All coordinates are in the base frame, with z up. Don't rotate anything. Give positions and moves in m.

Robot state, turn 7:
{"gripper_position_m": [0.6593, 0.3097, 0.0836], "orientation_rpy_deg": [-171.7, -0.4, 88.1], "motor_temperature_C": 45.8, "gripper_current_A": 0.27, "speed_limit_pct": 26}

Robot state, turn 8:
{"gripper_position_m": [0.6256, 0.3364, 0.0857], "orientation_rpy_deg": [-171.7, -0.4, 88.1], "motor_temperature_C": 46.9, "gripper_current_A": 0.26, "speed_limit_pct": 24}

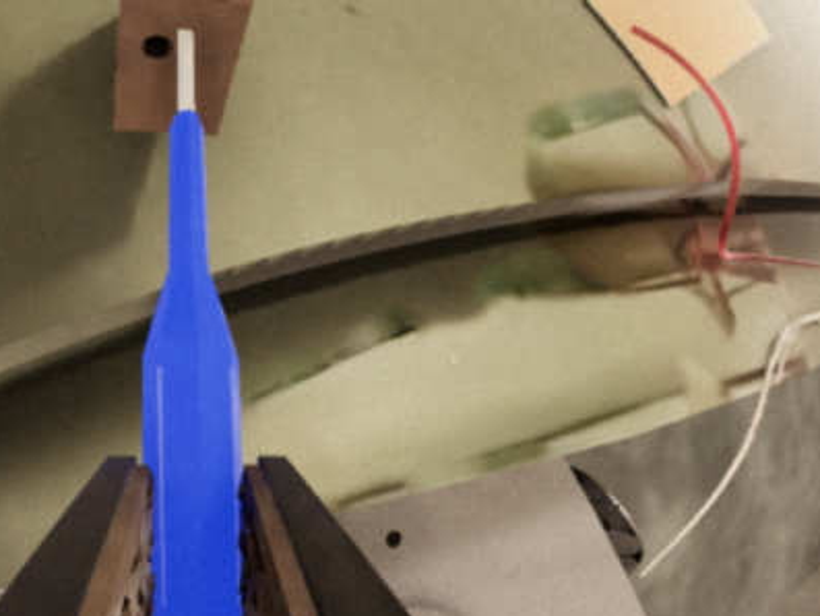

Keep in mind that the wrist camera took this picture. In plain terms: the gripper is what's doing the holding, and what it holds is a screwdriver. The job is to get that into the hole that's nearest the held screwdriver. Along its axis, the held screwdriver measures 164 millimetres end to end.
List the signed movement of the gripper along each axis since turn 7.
[-0.0337, 0.0267, 0.0021]
